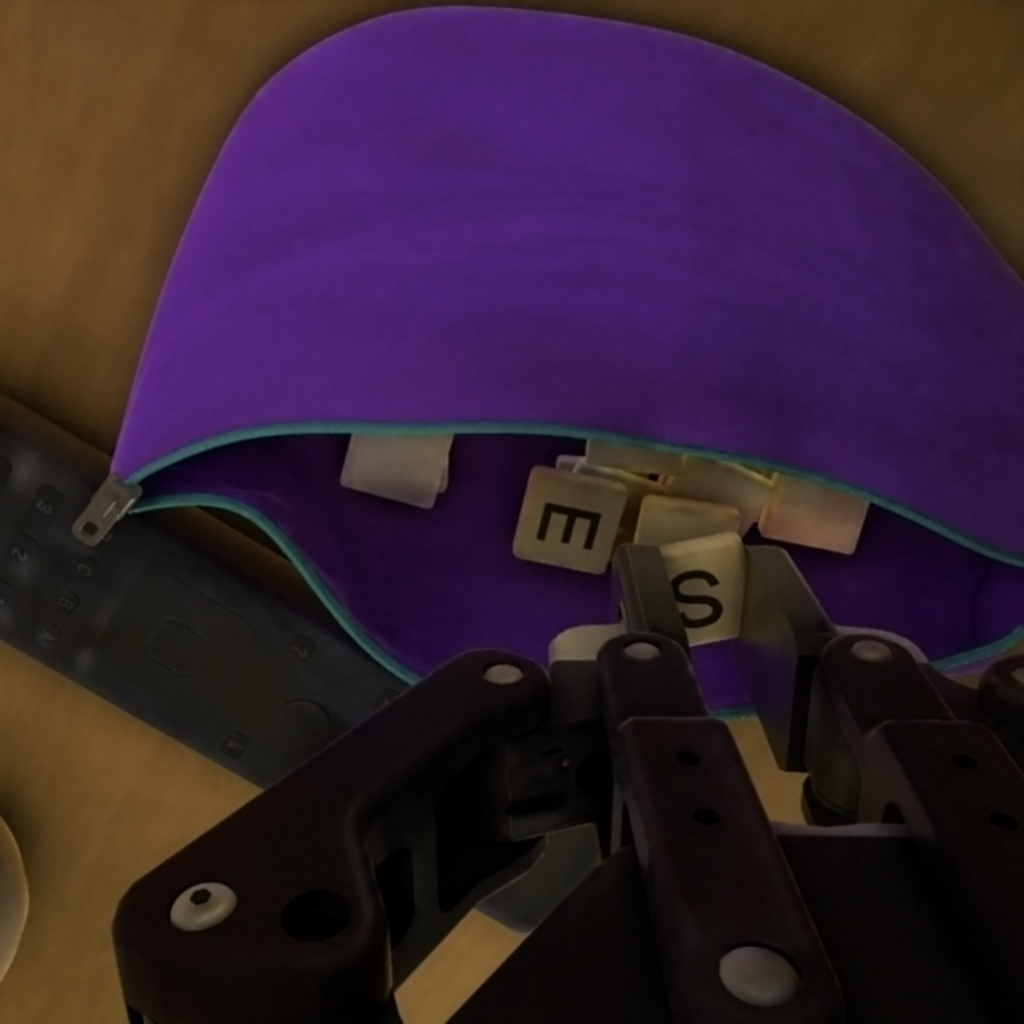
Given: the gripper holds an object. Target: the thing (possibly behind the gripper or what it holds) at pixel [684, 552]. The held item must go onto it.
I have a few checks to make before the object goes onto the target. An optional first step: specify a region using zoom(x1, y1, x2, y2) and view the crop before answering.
zoom(560, 440, 790, 670)
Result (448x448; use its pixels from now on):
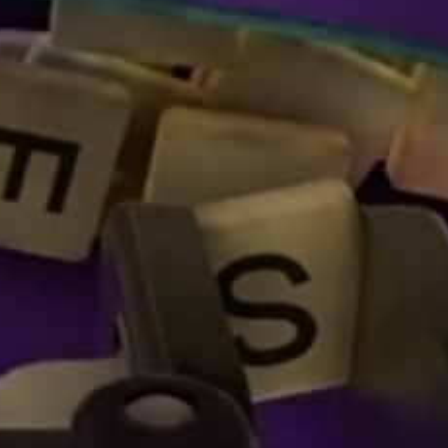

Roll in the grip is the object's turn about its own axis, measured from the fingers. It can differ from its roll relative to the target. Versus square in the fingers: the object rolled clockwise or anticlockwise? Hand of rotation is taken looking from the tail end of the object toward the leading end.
Anticlockwise

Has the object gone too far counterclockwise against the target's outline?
Yes

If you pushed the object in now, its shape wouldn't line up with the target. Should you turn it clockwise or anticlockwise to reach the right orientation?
Turn it clockwise.

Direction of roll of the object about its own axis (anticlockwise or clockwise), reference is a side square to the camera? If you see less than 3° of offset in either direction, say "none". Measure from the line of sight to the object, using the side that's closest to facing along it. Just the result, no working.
Clockwise

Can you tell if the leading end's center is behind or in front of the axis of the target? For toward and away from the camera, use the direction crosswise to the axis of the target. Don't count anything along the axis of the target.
In front

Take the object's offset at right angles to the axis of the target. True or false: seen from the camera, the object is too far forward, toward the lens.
True

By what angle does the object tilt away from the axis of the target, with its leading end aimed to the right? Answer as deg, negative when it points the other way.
-1.0

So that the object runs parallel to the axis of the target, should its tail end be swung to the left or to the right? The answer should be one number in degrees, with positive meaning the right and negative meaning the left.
-1.0

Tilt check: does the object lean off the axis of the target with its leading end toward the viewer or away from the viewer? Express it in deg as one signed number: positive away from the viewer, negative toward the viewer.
+1.2

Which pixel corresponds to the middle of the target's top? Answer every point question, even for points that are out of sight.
[241, 219]

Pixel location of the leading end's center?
[257, 285]

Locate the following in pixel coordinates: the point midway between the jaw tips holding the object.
[259, 304]

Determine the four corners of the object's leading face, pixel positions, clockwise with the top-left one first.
[135, 215], [346, 172], [375, 353], [173, 393]

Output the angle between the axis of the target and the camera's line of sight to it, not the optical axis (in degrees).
28.9°

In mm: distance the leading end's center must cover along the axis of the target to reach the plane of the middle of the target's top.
19 mm

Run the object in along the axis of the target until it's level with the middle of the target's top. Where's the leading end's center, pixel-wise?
[231, 192]

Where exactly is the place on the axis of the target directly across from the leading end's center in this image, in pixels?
[269, 314]
